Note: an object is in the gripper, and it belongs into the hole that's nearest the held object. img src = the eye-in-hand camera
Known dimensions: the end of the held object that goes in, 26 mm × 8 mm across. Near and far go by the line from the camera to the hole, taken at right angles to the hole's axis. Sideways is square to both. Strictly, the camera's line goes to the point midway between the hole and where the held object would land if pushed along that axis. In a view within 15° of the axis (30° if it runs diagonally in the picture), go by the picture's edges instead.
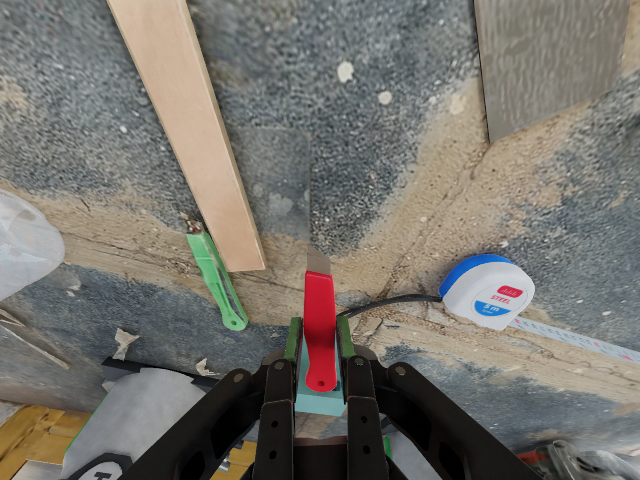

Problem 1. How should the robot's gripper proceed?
Tilt the object's rear end 13.1° right, pivoting on its leading end. Roll it 2.1° counterclockwise, as seen from its rear end. Shift the object 2.4 mm right and 11.6 mm to the far side. Then slide it straight in.

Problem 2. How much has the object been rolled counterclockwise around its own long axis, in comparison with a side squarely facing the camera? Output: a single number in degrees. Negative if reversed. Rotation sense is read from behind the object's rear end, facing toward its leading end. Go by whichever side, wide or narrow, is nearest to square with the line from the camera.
-5.4

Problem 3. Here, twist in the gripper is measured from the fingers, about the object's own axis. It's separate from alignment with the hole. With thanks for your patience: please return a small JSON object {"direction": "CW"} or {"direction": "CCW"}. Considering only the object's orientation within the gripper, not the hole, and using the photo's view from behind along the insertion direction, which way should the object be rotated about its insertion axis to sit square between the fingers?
{"direction": "CCW"}

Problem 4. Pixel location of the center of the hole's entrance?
[326, 384]

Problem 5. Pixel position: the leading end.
[321, 388]

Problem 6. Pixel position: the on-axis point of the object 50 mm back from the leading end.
[319, 349]

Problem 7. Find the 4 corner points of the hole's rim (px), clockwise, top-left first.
[311, 376], [340, 380], [340, 391], [311, 387]

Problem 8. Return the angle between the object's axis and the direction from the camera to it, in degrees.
27.7°

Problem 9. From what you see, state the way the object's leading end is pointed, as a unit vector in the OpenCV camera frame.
[0.02, 0.89, 0.46]

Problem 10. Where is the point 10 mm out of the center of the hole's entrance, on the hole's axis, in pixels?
[328, 378]

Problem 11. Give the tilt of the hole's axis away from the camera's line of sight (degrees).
26.9°

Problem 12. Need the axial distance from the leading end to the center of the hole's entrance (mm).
13.1 mm

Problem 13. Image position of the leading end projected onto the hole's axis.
[329, 376]

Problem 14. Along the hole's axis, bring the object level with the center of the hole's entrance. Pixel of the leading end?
[318, 395]

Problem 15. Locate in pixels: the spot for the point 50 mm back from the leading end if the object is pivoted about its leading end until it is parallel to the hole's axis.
[334, 355]
